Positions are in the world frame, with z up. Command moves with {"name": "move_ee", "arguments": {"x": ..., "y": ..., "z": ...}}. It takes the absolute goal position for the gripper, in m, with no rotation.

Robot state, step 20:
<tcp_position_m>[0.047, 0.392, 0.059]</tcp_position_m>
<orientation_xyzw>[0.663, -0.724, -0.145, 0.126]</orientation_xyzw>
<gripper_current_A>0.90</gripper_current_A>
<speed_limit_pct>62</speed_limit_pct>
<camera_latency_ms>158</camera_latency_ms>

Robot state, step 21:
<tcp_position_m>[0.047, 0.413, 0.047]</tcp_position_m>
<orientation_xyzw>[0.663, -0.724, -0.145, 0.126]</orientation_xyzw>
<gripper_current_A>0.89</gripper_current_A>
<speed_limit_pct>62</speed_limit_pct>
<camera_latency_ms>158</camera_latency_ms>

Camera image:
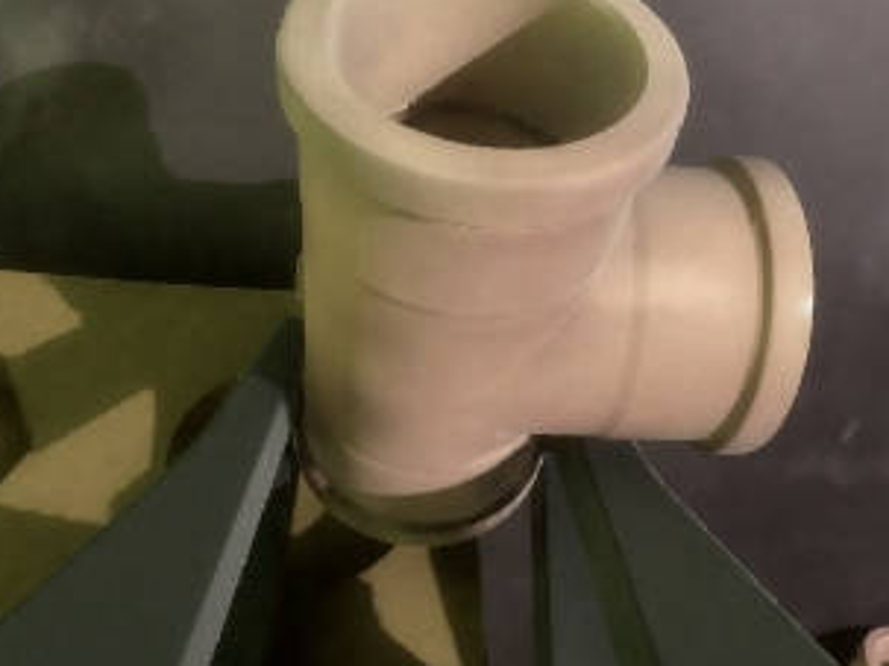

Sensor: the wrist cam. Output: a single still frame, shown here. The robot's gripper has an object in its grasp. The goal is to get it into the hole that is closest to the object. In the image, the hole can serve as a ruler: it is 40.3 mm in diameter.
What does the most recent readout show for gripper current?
0.89 A

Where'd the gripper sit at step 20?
[0.047, 0.392, 0.059]
